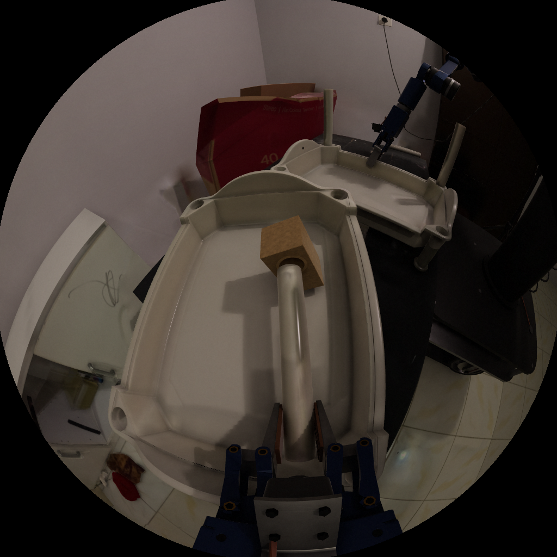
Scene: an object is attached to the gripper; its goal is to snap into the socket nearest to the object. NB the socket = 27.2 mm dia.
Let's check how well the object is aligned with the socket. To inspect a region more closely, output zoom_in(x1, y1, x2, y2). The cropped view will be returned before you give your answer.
zoom_in(220, 250, 340, 370)
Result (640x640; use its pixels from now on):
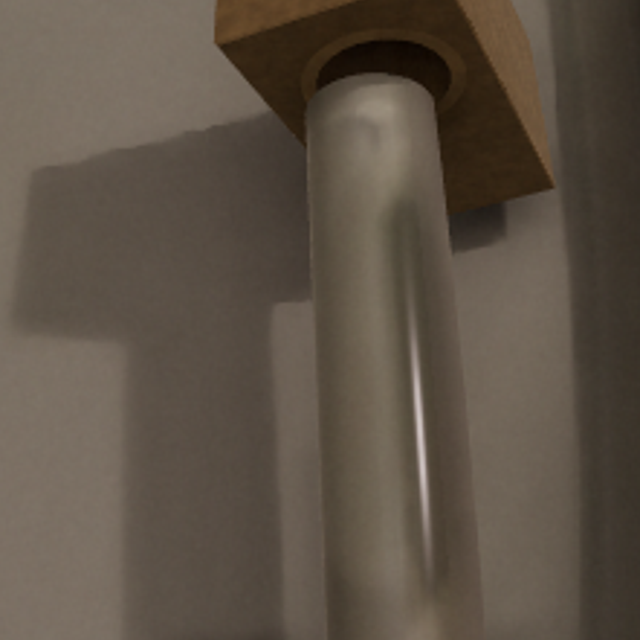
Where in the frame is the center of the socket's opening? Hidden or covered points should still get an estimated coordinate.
(383, 82)
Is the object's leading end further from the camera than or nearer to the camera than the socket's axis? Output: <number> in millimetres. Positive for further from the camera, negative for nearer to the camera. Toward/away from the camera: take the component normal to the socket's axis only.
6.0
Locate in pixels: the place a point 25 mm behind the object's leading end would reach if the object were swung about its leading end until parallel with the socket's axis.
(376, 216)
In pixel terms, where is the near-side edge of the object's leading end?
(366, 72)
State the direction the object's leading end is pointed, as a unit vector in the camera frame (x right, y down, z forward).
[-0.04, -0.85, 0.53]
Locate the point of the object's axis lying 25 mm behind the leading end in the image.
(378, 218)
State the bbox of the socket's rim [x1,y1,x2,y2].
[316, 39, 450, 121]
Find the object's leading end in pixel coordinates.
(369, 110)
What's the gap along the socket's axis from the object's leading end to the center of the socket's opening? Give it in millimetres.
2.2 mm
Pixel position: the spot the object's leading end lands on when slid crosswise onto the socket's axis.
(384, 91)
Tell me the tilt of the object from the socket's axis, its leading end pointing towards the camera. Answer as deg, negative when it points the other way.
2
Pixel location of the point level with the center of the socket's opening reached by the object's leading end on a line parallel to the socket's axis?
(369, 101)
